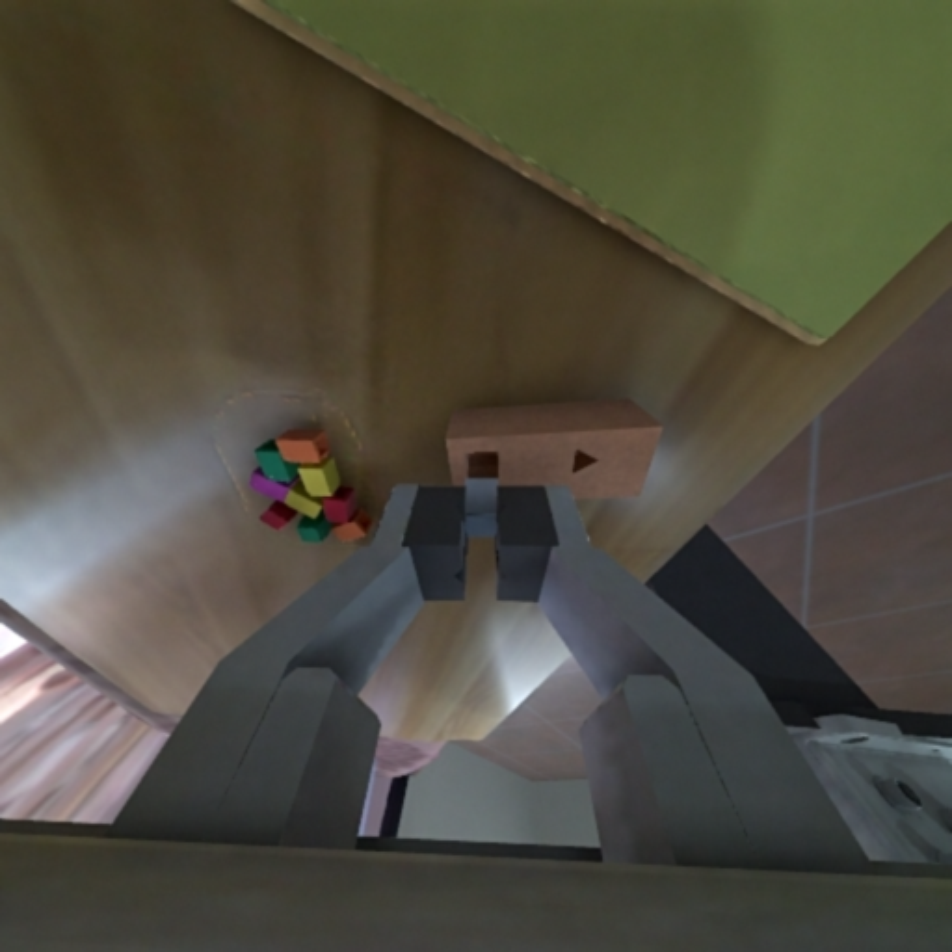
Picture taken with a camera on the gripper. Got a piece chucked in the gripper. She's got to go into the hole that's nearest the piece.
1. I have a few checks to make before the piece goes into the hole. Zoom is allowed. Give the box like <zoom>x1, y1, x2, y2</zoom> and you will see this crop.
<zoom>350, 390, 540, 580</zoom>
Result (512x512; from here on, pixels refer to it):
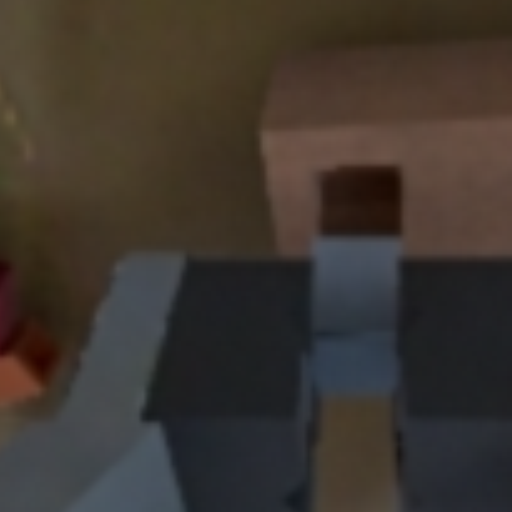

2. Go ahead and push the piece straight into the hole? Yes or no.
No. Tilt the piece's tail end 5° toward the camera, pivoting on its leading end. Roll it 3° counterclockwise, as seen from its tail end. Move the piece 0.003 m toward the camera. Then push it straight in.

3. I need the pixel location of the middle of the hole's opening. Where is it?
(357, 205)

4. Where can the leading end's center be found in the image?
(357, 269)

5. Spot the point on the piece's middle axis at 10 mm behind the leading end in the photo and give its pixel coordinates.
(355, 354)

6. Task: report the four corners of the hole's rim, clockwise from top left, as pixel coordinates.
(310, 169), (399, 164), (402, 238), (318, 242)

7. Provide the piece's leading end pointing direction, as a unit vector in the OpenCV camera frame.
[0.03, -0.63, 0.77]

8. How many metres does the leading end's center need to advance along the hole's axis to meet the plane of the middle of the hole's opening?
0.007 m

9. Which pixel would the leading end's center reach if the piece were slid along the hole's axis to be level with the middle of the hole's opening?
(357, 226)
